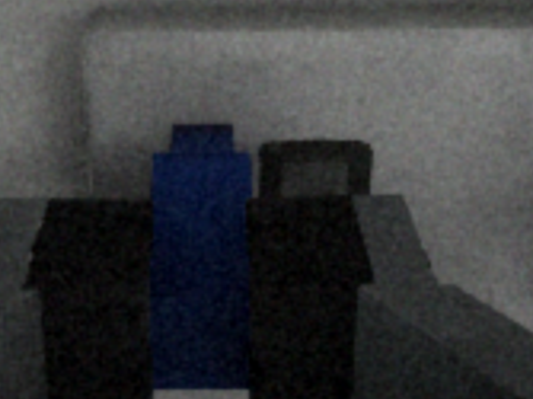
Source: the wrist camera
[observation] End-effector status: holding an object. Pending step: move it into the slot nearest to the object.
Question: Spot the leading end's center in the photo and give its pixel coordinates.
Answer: [202, 199]
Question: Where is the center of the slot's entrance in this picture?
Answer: [313, 238]
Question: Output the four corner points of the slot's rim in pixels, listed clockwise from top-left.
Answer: [281, 161], [349, 160], [344, 312], [280, 312]
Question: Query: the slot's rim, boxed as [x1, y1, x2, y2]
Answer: [280, 160, 349, 312]
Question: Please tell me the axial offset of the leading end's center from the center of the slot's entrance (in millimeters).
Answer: 1
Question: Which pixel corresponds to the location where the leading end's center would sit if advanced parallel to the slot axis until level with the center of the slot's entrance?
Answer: [202, 196]
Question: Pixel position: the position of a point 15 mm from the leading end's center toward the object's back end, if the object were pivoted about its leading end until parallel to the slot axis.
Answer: [197, 271]
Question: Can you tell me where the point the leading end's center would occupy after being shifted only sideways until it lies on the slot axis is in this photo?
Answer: [314, 241]
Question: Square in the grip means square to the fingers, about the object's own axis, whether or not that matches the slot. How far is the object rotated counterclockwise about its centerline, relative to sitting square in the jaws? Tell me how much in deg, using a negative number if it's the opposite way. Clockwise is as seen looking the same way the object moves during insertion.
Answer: -1
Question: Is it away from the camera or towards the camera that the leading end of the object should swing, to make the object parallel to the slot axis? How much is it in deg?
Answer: 1° away
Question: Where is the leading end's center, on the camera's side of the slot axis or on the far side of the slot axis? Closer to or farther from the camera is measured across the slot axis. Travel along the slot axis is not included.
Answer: camera's side
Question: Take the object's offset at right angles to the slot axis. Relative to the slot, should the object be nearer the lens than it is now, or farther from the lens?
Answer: Farther
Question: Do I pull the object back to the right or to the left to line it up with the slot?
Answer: right
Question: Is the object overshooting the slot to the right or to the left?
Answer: left
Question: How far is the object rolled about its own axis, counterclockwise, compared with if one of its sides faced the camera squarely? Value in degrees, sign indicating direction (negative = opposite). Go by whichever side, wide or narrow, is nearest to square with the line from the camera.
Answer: 1
